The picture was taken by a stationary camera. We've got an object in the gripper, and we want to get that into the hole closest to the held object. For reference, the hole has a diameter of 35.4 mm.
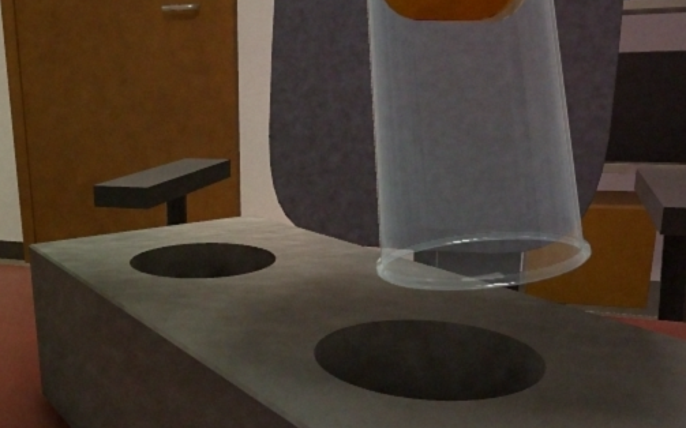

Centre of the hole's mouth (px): (425, 354)
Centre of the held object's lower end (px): (479, 262)
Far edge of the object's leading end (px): (477, 240)
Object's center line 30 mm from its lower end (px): (462, 67)
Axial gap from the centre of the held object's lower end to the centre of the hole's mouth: 14 mm
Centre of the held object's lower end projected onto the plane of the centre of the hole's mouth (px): (473, 348)
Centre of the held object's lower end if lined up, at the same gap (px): (430, 267)
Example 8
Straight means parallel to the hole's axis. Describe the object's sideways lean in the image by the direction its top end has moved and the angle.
Left, 8°
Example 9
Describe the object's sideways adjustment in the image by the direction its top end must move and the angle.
Right, 8°
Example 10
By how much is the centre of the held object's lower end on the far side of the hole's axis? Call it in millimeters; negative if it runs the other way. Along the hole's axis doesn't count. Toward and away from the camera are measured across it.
5
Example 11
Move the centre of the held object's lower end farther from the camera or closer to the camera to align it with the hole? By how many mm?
Closer, 5 mm
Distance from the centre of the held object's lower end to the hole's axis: 9 mm
